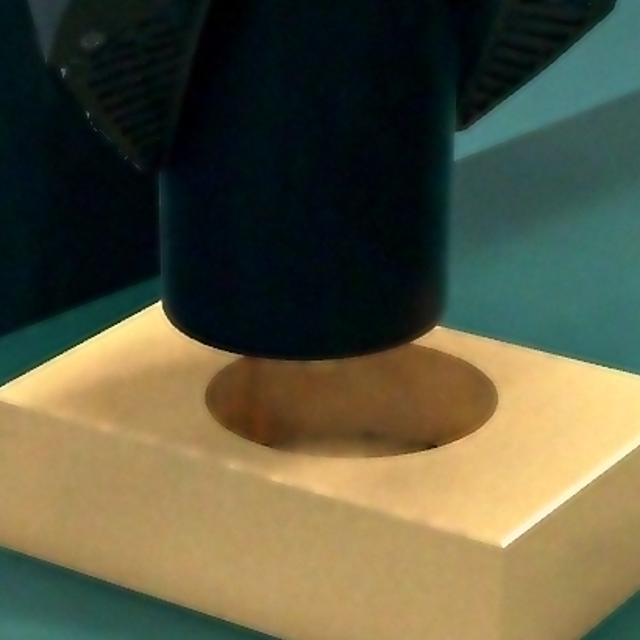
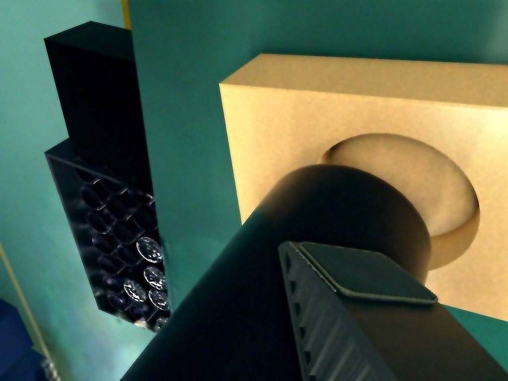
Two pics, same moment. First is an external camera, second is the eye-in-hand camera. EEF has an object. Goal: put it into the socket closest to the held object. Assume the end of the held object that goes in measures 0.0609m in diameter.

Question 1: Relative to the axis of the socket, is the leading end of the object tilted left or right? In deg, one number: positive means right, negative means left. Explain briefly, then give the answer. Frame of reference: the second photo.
Leading end at (342, 236)
50 mm back along its center line: (285, 346)
If it were straight, that would be at (284, 345)
The difference has a component of 1.4 px right
At about 3.67 px/mm, that's 1.4 / 3.67 = 0.4 mm
Its rear end leans asin(0.4 / 50) = 0° that way
Answer: 0
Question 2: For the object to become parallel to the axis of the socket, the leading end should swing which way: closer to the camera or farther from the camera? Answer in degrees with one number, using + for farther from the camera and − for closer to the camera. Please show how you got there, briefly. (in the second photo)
If it were straight, the object would be seen about 44° from end-on
It's seen about 44° from end-on
Its rear end leans 44 - 44 = 0°
Answer: 0
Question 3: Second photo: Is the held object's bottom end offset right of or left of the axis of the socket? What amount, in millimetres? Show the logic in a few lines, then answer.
Leading end at (342, 236), socket at (387, 208)
Gap along the axis ≈ 19.2 mm
Pushed straight in, it lands at (358, 206)
Its miss has a component of 26.9 px left
Scale that way ≈ 2.71 px/mm
Offset = 26.9 / 2.71 = 9.9 mm
Answer: 9.9 mm left
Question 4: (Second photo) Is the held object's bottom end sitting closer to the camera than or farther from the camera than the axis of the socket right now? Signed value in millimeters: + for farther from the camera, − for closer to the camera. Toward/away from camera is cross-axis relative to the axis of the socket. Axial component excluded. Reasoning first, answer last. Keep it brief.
The second photo: leading end at (342, 236), socket at (387, 208)
The first photo: leading end at (304, 303), socket at (350, 395)
Let g be the gap along the axis, d the offset away from the second photo's camera, and s the offset to the right in the second photo
s ≈ -9.9 mm
In the second photo it looks 15.4 mm out along the axis: 0.62 g + 0.79 d + 0.04 s = 15.4
In the first photo it looks 19.4 mm out along the axis: 0.91 g - 0.26 d - 0.32 s = 19.4
Solving: g = 19.2 mm, d = 4.9 mm
Answer: 4.9
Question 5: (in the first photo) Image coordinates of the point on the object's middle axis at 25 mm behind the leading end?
(305, 191)
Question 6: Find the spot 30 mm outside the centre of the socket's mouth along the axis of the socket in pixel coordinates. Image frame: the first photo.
(352, 264)
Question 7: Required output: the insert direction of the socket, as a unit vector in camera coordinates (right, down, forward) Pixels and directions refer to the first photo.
[0.03, 0.88, 0.48]
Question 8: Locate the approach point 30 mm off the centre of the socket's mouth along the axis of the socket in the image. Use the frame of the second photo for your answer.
(364, 260)
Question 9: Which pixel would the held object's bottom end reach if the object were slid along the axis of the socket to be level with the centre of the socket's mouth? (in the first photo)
(304, 386)
